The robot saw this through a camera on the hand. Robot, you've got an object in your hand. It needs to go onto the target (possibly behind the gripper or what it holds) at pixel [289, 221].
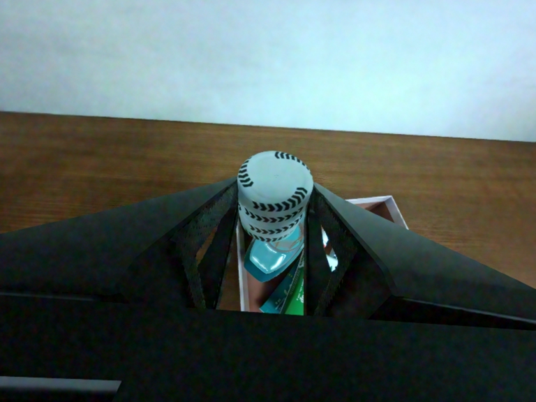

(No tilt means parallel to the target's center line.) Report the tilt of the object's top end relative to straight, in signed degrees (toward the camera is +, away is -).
-9°

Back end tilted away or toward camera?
away

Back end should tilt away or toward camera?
toward

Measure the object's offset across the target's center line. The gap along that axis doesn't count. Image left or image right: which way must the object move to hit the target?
Image right
